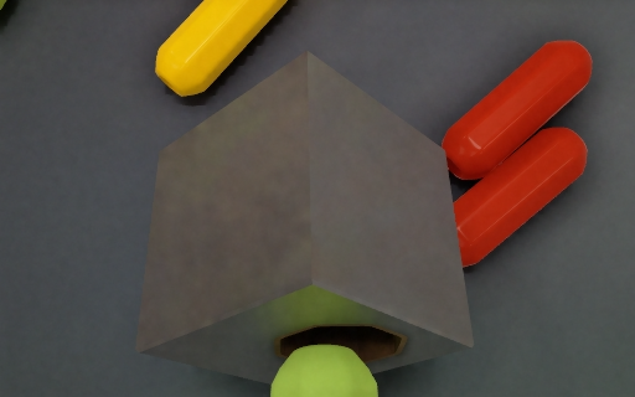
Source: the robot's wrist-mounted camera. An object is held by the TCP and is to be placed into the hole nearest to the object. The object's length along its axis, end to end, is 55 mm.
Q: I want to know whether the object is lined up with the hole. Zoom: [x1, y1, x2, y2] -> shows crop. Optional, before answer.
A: [190, 127, 460, 397]
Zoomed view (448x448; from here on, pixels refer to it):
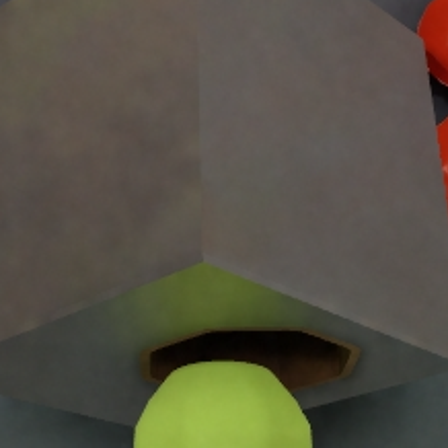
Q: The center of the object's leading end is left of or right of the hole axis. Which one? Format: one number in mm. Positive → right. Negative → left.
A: -3
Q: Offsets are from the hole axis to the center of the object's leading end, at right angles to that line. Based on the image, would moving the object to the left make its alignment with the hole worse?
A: Yes
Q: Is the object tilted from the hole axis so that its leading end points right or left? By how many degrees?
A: 1° right
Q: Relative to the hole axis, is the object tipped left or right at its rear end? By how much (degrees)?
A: 1° left
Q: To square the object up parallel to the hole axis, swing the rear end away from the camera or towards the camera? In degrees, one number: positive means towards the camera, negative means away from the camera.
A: 0
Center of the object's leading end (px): (221, 375)
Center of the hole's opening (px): (248, 364)
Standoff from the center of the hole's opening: 1 mm
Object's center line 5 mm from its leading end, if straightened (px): (222, 422)
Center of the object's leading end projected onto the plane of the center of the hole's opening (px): (220, 363)
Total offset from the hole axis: 3 mm
